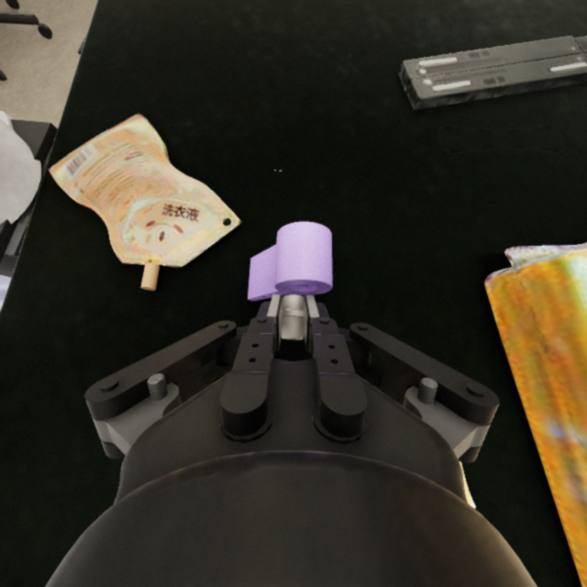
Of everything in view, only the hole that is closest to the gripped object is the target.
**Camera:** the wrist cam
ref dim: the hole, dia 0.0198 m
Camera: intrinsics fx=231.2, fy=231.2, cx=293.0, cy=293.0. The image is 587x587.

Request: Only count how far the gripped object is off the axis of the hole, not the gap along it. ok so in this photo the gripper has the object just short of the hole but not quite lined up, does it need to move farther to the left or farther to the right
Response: farther to the right
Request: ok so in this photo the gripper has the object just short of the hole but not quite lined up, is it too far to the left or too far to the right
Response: too far to the left
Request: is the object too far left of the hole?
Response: yes
